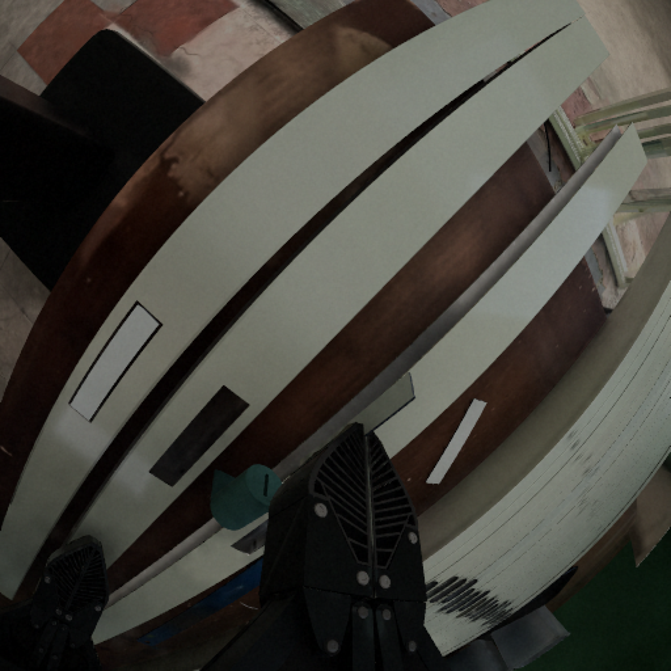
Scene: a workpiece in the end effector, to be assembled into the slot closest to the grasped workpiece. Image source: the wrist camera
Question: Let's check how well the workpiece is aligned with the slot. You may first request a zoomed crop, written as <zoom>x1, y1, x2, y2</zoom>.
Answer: <zoom>230, 430, 370, 570</zoom>
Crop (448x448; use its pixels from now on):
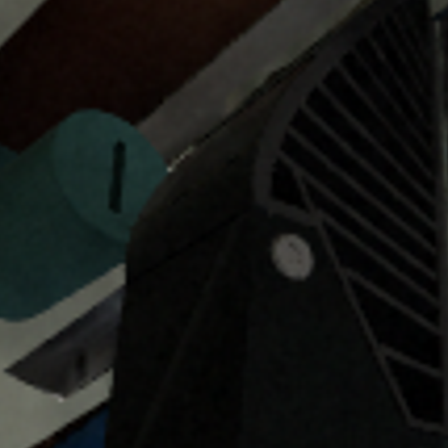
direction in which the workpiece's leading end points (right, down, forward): [-0.61, 0.65, 0.45]
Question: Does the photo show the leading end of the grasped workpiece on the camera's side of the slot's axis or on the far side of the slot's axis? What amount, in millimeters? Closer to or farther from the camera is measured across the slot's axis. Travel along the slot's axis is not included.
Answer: 1.4 mm to the far side
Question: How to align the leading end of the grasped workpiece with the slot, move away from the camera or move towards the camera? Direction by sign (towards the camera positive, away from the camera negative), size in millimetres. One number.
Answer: 1.4
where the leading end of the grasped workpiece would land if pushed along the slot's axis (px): x=139, y=194
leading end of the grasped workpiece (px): x=224, y=134
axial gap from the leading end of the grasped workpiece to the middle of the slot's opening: 21.5 mm
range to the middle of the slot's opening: 18.3 cm
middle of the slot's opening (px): x=117, y=175
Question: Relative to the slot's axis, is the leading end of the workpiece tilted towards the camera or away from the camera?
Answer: away
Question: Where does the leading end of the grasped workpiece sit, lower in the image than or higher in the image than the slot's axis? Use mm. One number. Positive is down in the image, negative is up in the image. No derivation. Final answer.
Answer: 4.6
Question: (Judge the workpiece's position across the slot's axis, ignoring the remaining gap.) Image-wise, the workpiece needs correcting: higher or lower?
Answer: Higher
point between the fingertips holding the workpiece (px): x=367, y=35
